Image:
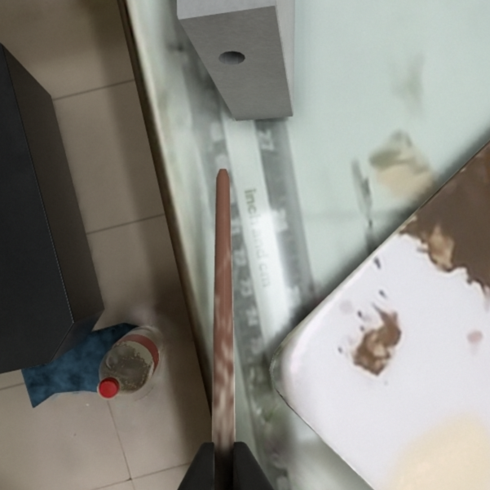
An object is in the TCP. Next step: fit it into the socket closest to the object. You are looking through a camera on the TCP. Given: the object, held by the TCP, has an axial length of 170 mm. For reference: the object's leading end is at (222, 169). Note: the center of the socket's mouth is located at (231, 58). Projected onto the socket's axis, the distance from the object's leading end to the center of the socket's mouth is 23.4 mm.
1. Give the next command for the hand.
Swing the object's back end 5° closer to the camera, pivoting on its leading end. Shift the object 2.1 mm right and 1.7 mm closer to the camera. Then slide it straight in.
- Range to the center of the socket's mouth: 10.3 cm
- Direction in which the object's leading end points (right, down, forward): [0.00, -0.98, -0.18]
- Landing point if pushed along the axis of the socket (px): (222, 62)
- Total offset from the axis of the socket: 2.7 mm
